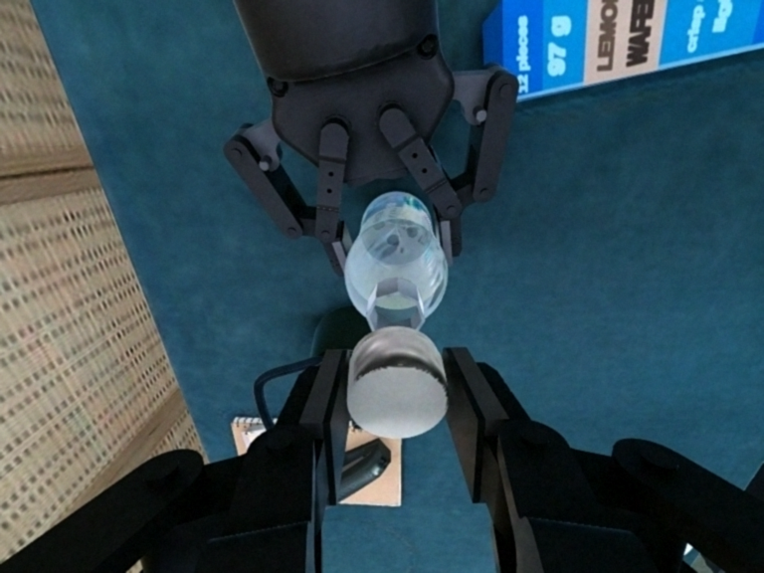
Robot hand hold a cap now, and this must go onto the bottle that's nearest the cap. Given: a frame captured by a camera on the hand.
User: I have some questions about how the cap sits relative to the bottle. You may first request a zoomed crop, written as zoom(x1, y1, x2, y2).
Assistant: zoom(300, 220, 500, 420)
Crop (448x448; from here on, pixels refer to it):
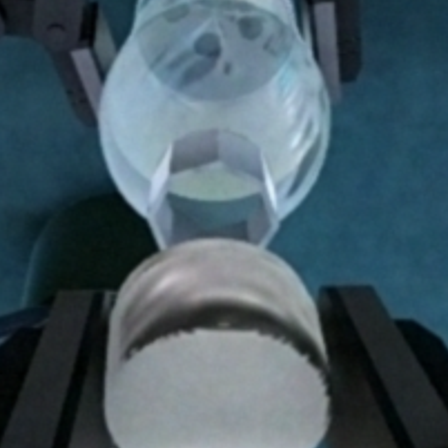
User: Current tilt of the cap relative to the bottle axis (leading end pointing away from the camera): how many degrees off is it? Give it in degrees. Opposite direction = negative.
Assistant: -1.1
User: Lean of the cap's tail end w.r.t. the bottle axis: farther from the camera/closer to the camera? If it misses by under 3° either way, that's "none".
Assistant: none
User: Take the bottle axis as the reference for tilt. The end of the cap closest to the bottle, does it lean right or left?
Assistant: It leans left.
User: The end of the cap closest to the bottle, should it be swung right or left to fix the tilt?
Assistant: It should be swung right.
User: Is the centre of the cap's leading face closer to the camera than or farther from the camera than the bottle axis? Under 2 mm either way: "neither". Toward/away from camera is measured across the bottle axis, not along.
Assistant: neither
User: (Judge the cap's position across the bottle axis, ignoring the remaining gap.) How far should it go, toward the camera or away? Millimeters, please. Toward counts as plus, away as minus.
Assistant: -1.6 mm
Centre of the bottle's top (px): [212, 221]
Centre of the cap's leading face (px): [212, 319]
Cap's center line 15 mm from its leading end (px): [217, 392]
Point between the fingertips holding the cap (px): [216, 371]
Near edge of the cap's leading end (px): [213, 236]
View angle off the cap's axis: 39.8°
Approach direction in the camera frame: [0.04, -0.43, 0.90]
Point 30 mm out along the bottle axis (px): [211, 321]
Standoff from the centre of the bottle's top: 31.5 mm
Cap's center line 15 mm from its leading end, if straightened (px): [211, 390]
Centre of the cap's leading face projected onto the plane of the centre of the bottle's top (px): [213, 214]
